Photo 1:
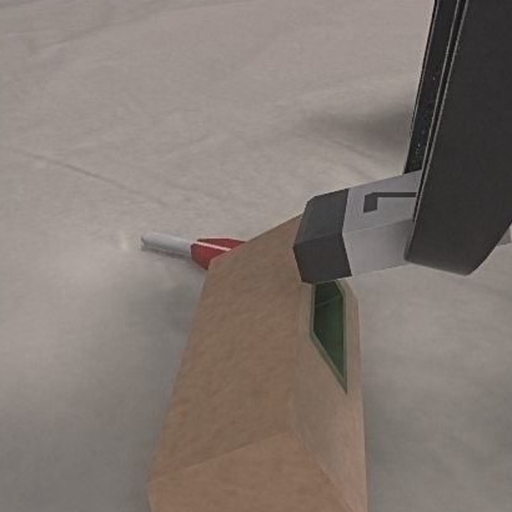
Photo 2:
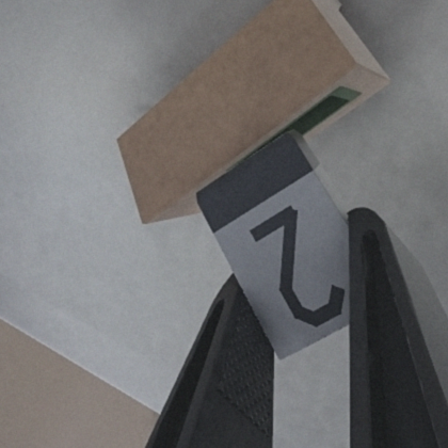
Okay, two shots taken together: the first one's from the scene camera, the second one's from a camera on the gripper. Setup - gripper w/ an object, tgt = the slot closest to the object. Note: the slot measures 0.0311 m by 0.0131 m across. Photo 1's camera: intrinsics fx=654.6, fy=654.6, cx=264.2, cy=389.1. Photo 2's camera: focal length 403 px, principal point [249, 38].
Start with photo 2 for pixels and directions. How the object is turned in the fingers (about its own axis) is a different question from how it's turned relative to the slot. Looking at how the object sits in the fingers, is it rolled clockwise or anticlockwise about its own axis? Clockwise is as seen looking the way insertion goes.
Clockwise
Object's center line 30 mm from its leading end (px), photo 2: [323, 295]
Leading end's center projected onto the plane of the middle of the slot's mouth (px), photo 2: [236, 142]
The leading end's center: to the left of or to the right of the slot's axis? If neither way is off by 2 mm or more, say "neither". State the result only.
Left
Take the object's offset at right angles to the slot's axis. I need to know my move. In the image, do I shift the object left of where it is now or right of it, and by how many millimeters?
Right of it, 13 mm
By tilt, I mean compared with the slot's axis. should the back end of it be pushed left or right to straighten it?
left
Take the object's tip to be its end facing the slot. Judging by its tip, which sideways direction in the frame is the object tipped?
Left
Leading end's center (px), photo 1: [303, 239]
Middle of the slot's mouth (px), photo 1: [329, 311]
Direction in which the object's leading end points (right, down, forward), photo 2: [-0.52, -0.80, 0.29]
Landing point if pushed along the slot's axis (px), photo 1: [282, 250]
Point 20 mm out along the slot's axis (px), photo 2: [335, 205]
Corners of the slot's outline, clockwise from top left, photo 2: [237, 164], [330, 95], [350, 100], [263, 162]
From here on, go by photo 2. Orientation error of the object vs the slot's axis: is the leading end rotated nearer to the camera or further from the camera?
Nearer
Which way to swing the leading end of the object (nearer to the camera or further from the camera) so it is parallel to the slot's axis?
Further
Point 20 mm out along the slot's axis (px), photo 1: [418, 272]
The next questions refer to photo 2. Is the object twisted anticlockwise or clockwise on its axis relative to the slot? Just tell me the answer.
Clockwise
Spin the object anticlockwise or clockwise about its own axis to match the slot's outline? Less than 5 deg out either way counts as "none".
Anticlockwise
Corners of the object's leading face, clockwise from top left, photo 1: [305, 198], [315, 234], [301, 286], [290, 245]
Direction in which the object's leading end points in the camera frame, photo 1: [-0.95, 0.16, 0.28]
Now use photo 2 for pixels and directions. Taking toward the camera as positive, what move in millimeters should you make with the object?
-15 mm
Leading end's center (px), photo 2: [245, 160]
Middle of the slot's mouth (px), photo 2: [293, 132]
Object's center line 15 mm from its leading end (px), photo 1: [383, 221]
